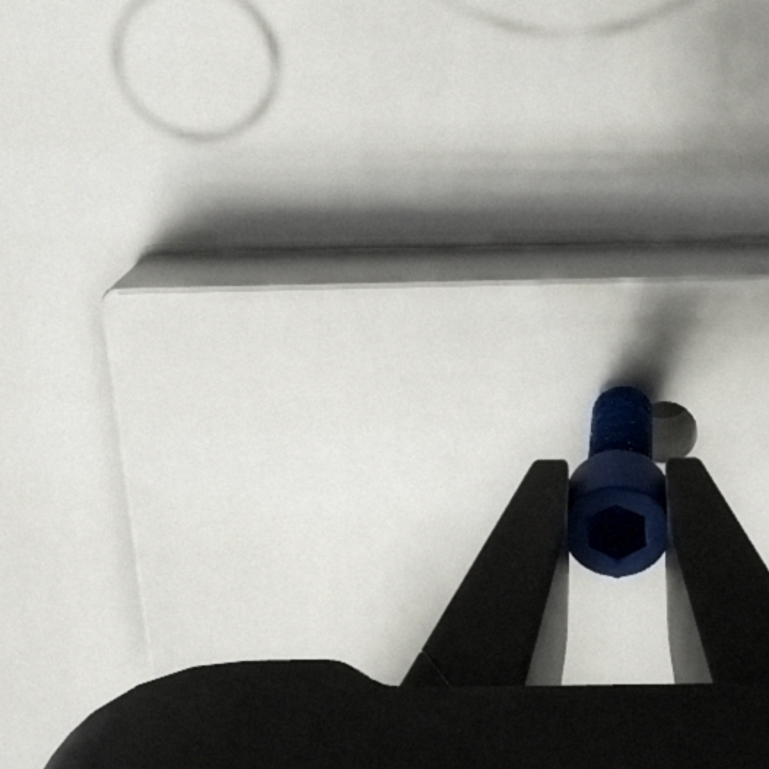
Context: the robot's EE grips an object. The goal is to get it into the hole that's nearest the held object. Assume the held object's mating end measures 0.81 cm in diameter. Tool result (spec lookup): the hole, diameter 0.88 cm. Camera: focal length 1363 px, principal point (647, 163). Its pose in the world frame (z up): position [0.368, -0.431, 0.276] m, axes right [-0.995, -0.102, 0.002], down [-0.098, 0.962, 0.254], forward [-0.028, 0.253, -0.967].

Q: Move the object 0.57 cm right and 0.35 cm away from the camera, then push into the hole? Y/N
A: No. Swing the object's back end 4° towards the camera, pivoting on its leading end. Then make that move, and push it straight in.

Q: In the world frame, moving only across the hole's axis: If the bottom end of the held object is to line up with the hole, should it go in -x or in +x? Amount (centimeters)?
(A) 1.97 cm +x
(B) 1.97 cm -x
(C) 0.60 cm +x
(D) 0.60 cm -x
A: D

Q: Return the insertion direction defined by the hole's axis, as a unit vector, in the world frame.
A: [0.00, 0.00, -1.00]

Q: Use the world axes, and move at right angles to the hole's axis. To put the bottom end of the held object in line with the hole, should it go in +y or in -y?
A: +y

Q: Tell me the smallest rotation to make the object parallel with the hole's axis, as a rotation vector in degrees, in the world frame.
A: [5, 0, 0]
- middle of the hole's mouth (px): (664, 432)
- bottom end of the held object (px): (622, 410)
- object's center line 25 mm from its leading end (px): (617, 516)
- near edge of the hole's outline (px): (664, 402)
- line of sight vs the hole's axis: 26°
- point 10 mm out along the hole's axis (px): (665, 467)
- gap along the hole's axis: 0.06 cm
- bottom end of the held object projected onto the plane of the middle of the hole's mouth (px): (622, 408)
